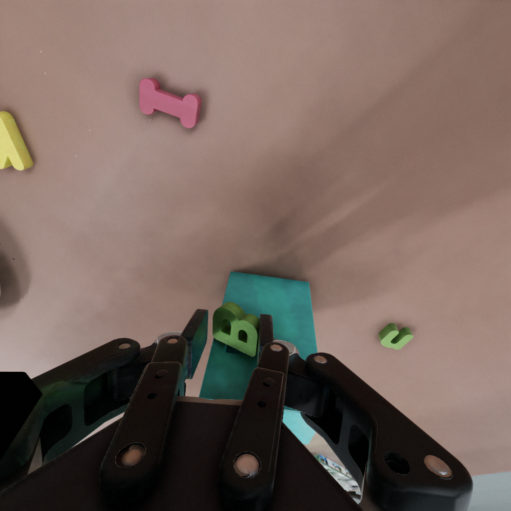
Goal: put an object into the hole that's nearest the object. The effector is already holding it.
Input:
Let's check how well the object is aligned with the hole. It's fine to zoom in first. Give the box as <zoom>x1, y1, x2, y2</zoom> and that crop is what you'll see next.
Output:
<zoom>150, 290, 280, 420</zoom>
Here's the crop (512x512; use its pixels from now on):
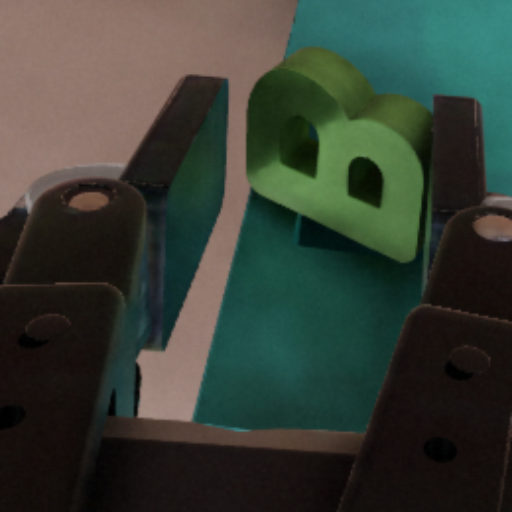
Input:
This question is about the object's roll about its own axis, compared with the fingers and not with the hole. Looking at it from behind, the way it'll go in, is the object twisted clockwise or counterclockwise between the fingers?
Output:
clockwise
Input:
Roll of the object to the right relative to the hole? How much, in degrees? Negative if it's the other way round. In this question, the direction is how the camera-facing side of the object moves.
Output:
-25
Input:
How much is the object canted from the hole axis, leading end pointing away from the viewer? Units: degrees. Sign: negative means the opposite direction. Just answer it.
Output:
-15
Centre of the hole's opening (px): x=397, y=233
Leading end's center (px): x=339, y=212
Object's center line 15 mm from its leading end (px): x=347, y=132
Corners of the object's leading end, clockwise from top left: x=246, y=188, x=276, y=162, x=436, y=236, x=410, y=268
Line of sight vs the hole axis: 34 degrees
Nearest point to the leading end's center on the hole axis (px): x=399, y=219
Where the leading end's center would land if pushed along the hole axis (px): x=338, y=226
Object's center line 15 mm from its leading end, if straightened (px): x=346, y=151
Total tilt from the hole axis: 15 degrees
